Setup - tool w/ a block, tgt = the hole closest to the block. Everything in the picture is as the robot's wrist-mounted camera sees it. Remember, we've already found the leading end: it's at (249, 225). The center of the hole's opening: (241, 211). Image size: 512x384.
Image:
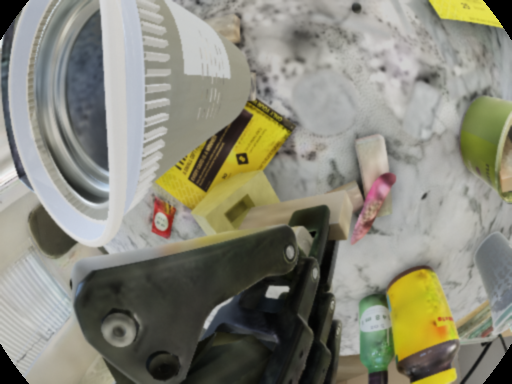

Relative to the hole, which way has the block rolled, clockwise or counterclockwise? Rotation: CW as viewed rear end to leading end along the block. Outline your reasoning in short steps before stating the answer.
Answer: Across its leading end, its midline runs from (241, 237) to (256, 213)
Matched to the hole, that would run from (240, 236) to (257, 215)
So it's rolled about 8° counterclockwise
Answer: Counterclockwise
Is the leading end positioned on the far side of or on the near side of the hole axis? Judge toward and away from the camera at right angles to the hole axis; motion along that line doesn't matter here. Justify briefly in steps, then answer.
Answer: Leading end at (249, 225), hole at (241, 211)
Gap along the axis ≈ 5.1 mm
Pushed straight in, it lands at (245, 224)
Its miss has a component of 6.9 px to the far side
Scale that way ≈ 1.12 px/mm
Offset = 6.9 / 1.12 = 6.2 mm
Answer: Far side
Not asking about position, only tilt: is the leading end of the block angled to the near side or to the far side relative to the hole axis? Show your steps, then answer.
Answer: Leading end at (249, 225)
50 mm back along its center line: (307, 219)
If it were straight, that would be at (296, 235)
The difference has a component of 10.1 px to the far side
At about 1.16 px/mm, that's 10.1 / 1.16 = 8.7 mm
Its rear end leans asin(8.7 / 50) = 10° that way, so its leading end points to the near side
Answer: Near side
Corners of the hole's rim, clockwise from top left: (223, 213), (247, 193), (257, 209), (234, 229)
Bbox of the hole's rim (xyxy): [223, 193, 257, 229]
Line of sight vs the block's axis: 44°
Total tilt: 16°
